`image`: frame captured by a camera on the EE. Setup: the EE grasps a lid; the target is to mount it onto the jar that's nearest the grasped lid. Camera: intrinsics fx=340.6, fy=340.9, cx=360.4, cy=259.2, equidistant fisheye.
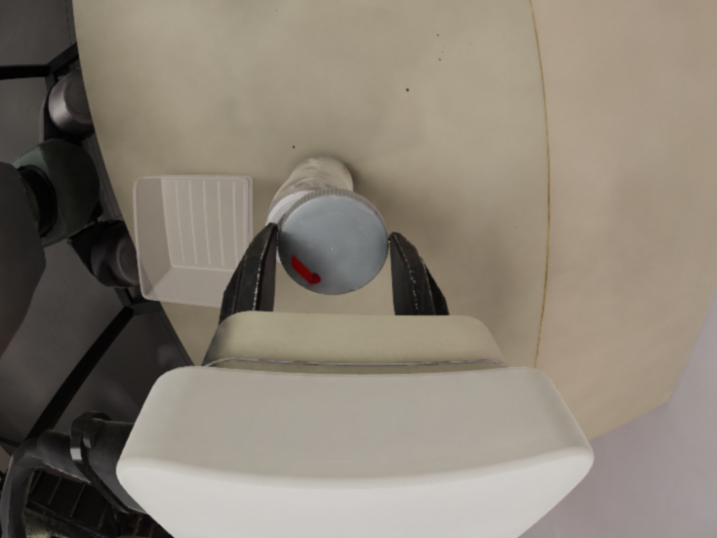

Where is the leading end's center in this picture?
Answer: [333, 240]
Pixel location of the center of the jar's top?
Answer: [308, 236]
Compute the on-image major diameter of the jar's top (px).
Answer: 85 px
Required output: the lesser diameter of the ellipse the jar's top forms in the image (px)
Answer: 79 px
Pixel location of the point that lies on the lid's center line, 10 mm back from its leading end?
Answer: [333, 249]
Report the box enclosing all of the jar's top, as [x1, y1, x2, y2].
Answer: [266, 195, 351, 275]
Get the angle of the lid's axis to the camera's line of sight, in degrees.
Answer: 23 degrees
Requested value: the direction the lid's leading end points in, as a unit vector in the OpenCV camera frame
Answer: [-0.07, -0.45, 0.89]
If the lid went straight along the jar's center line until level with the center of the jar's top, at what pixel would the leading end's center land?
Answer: [333, 230]
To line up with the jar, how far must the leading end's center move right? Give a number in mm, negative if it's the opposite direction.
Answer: -12.2
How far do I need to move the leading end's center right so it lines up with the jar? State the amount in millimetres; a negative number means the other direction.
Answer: -12.2
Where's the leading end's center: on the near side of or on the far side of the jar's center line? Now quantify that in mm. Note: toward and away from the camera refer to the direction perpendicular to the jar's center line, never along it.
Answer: Near side, 5.5 mm
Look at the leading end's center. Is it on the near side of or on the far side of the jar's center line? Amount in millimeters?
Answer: Near side, 5.5 mm
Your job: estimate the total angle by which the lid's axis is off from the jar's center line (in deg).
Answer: 1 degree
